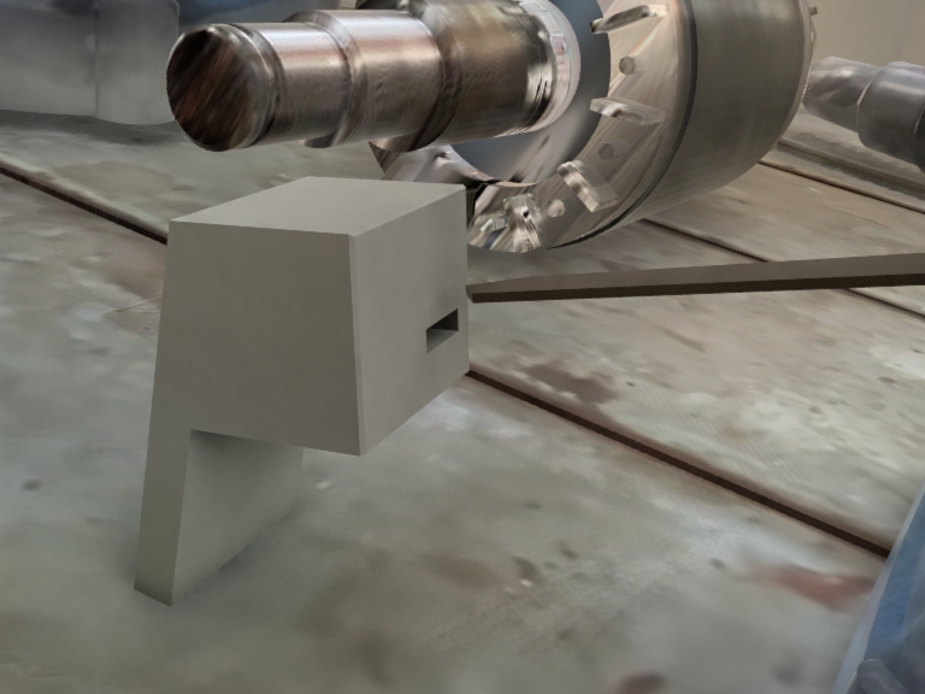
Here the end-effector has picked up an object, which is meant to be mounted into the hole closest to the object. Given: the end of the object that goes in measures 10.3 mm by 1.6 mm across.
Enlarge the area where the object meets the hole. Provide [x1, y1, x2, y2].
[300, 30, 680, 410]
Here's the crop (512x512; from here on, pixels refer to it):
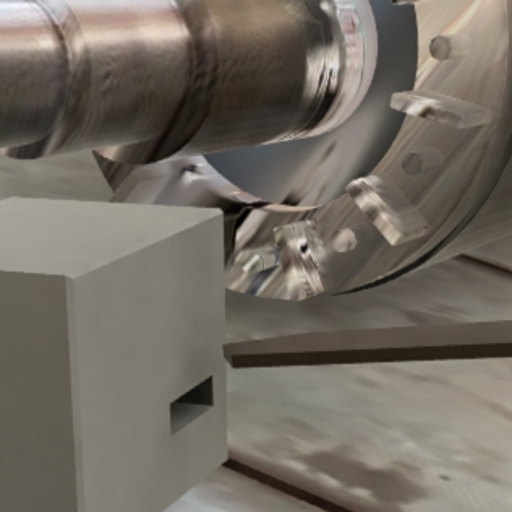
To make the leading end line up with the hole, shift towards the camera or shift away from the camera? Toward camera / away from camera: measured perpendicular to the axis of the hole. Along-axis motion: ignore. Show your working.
Leading end at x=220, y=352, hole at x=192, y=405
Gap along the axis ≈ 4.2 mm
Pushed straight in, it lands at x=187, y=349
Its miss has a component of 9.9 px towards the camera
Scale that way ≈ 3.31 px/mm
Offset = 9.9 / 3.31 = 3.0 mm
=> away
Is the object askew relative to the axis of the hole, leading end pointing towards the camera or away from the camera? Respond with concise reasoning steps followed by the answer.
If it were straight, the object would be seen about 67° from end-on
It's seen about 63° from end-on
Its rear end leans 67 - 63 = 4° towards the camera, so its leading end points away from the camera
=> away
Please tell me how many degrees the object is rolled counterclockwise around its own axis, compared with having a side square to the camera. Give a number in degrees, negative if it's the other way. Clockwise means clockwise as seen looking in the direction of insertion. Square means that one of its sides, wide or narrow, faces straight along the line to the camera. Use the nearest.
13
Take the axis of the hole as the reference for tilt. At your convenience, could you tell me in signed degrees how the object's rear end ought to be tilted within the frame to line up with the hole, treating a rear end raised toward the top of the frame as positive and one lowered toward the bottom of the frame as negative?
-7°
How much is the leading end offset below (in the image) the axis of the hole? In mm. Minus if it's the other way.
-6.6
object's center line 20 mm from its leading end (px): x=378, y=344
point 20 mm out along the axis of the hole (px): x=348, y=422
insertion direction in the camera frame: [-0.92, -0.11, 0.38]
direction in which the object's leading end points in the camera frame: [-0.89, 0.02, 0.45]
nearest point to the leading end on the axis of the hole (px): x=223, y=408
